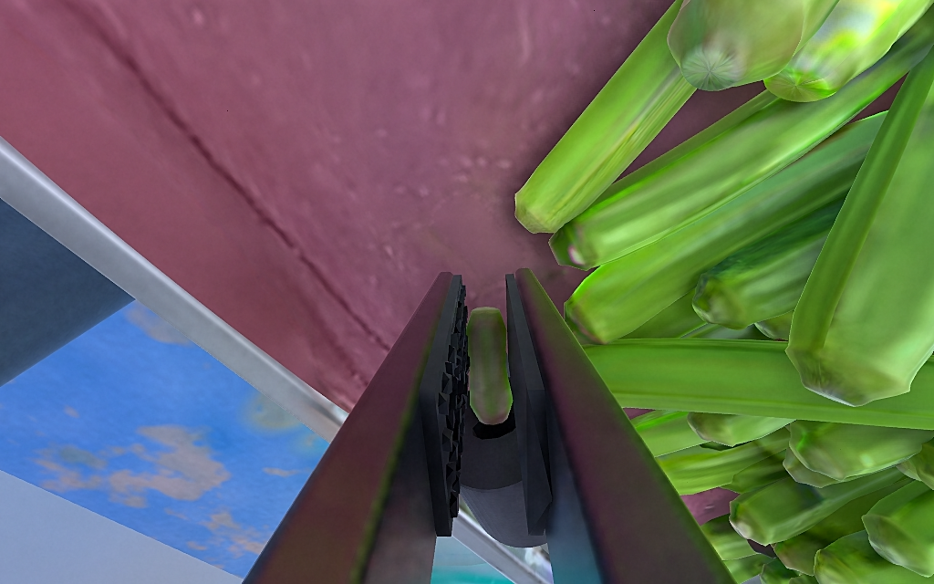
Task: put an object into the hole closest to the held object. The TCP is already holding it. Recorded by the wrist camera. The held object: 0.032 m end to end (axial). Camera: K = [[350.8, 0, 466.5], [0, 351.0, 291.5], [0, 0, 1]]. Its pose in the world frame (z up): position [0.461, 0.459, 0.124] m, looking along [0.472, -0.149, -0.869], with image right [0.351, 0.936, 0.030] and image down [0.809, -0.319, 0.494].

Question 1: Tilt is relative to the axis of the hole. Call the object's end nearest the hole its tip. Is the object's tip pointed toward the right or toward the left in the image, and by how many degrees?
Toward the left, 16°
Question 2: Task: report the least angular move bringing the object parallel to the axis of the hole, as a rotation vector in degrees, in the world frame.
[0, 11, 13]
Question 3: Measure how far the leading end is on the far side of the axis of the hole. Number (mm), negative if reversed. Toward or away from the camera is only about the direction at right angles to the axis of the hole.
0.3
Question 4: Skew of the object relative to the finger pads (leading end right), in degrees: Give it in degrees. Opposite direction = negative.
4
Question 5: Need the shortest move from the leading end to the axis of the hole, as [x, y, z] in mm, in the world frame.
[0.0, -0.2, 0.3]
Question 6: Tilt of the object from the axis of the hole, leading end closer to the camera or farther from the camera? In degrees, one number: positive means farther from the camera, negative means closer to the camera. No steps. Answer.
-8
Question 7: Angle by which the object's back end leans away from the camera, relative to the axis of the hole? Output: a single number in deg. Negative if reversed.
8
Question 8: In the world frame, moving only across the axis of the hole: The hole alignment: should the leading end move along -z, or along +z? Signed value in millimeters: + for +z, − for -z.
0.3
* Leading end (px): x=493, y=417
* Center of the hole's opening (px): x=495, y=425
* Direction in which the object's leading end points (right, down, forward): [0.13, 0.94, 0.31]
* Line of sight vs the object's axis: 52 degrees
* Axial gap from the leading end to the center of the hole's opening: 2.9 mm
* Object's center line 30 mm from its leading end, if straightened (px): x=452, y=335
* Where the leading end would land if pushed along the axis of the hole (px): x=496, y=424
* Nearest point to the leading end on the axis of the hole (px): x=492, y=418
